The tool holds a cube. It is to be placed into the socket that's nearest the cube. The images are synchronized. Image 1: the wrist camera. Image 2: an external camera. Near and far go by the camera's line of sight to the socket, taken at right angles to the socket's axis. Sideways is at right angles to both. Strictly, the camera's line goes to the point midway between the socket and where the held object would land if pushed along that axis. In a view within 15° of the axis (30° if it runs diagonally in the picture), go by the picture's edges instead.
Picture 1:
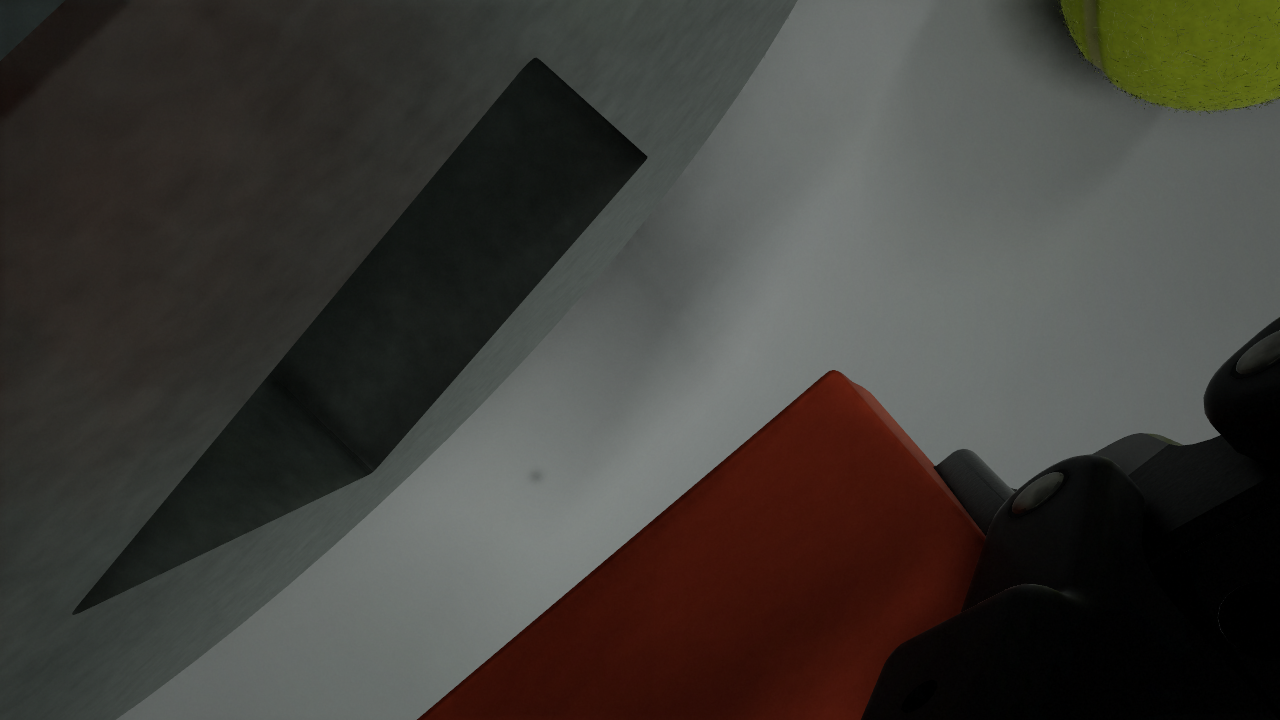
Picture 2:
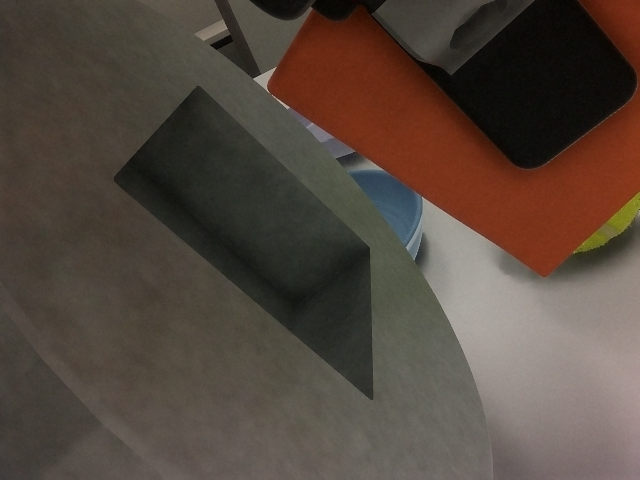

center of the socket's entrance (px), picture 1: (426, 333)
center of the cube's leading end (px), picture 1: (662, 542)
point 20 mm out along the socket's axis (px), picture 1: (546, 446)
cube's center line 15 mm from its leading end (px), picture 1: (739, 641)
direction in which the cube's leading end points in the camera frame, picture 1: [-0.62, -0.75, 0.23]
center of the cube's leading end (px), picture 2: (412, 125)
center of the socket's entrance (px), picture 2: (274, 222)
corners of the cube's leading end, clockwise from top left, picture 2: (313, 8), (506, 146), (545, 281), (261, 91)
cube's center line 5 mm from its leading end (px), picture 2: (426, 107)
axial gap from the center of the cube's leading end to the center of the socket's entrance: 38 mm
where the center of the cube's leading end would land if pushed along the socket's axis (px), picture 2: (288, 235)
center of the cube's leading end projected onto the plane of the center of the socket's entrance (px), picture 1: (439, 332)
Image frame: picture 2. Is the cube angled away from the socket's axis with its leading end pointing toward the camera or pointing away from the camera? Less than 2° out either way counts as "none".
away
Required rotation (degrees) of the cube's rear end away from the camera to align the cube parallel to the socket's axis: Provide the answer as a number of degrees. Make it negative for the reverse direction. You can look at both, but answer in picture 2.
9
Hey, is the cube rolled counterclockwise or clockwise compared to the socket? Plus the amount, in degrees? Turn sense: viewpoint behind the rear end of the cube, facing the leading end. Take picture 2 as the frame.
0°
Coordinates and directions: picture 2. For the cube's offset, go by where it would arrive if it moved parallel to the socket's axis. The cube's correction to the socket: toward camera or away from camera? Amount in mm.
Toward camera, 1 mm.
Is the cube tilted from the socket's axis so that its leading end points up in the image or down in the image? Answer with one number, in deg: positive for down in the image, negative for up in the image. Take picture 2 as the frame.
10
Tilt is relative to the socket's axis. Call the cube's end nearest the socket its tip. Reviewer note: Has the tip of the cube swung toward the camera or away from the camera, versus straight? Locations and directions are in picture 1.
The tip has swung 10° away from the camera.
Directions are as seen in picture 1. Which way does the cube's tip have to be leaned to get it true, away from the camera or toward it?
Toward
